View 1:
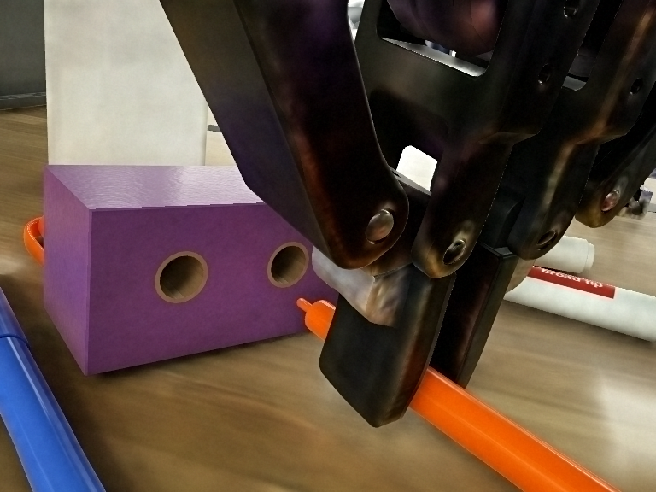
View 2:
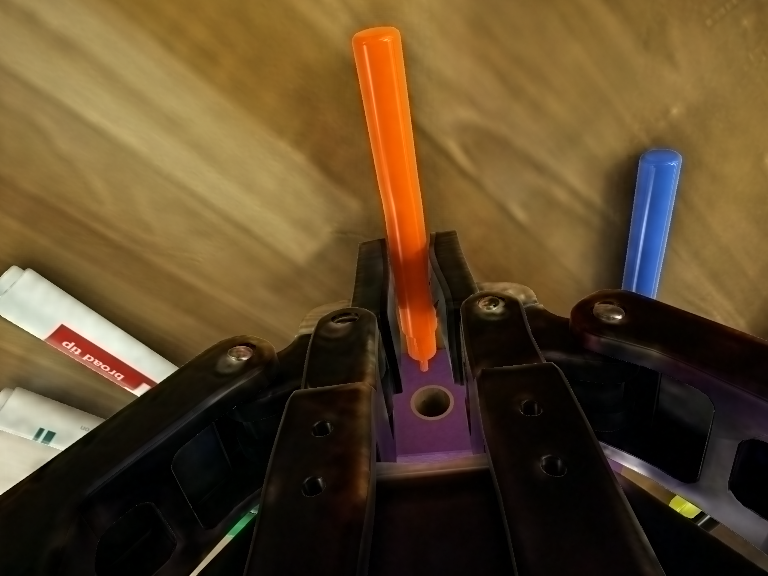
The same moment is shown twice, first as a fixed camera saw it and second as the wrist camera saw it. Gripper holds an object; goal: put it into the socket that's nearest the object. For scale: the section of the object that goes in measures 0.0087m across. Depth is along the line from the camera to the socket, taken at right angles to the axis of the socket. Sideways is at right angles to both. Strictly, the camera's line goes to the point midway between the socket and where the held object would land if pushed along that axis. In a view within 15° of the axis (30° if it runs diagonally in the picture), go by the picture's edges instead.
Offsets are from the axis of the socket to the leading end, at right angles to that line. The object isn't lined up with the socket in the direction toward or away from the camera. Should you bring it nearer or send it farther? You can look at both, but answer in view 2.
Nearer

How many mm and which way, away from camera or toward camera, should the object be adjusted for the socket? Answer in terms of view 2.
8.8 mm toward the camera.

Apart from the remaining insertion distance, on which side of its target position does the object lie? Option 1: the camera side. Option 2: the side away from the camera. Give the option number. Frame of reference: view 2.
2

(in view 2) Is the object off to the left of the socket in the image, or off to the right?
It's off to the left.

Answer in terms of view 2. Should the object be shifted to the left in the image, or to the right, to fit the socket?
It should be shifted to the right.

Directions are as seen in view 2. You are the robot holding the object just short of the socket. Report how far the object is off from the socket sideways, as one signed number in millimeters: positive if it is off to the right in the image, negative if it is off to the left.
-0.8 mm
